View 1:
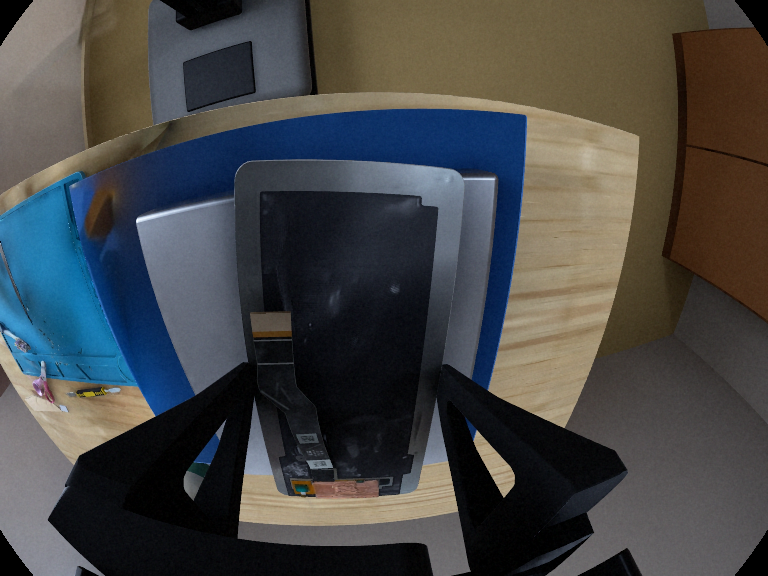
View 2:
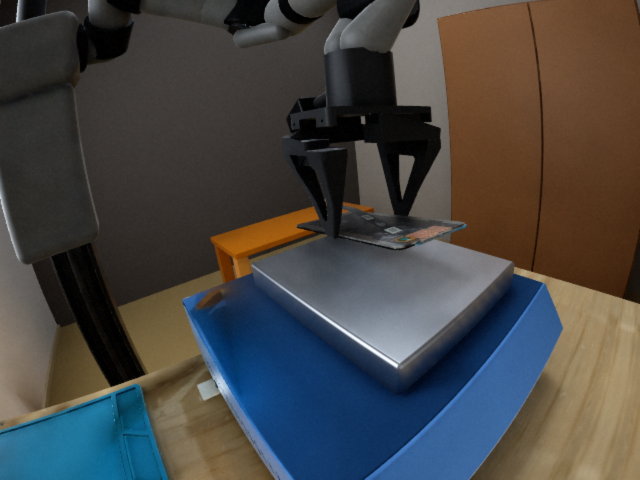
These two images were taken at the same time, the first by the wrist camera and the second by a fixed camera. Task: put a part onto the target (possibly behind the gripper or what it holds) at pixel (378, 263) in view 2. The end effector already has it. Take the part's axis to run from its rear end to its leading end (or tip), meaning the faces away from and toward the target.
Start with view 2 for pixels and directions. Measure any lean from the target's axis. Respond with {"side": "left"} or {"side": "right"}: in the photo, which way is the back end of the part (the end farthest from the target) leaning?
{"side": "left"}
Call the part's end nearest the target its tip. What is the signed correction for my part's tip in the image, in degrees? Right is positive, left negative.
-4°
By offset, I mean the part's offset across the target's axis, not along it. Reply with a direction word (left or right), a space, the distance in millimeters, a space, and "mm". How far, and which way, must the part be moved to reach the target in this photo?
right 5 mm
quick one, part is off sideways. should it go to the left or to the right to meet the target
to the right
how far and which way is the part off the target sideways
5 mm left
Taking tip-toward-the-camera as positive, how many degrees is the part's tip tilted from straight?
6 degrees
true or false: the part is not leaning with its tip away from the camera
true
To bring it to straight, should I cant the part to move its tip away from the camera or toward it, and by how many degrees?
Tip away from the camera, 6°
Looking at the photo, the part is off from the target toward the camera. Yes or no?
No
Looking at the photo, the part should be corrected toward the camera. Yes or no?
Yes
